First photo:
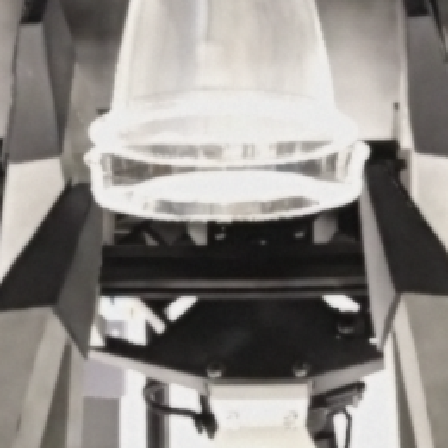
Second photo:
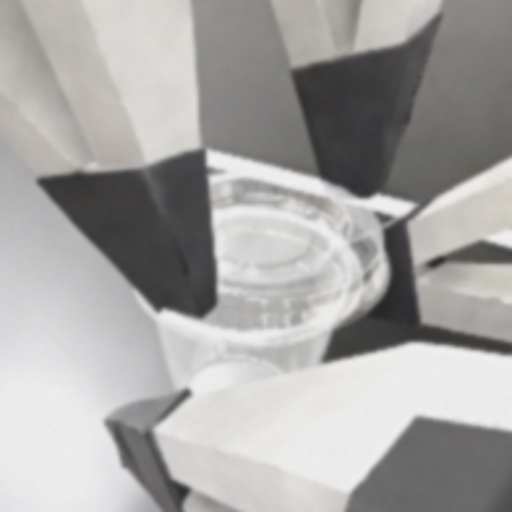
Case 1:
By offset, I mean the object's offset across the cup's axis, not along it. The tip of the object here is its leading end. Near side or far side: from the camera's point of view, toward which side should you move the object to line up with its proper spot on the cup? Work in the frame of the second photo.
Far side

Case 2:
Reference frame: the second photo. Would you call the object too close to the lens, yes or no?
Yes

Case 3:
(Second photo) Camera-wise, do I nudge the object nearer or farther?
farther

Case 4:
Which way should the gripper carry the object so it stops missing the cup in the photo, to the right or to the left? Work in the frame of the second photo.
It should carry it to the left.
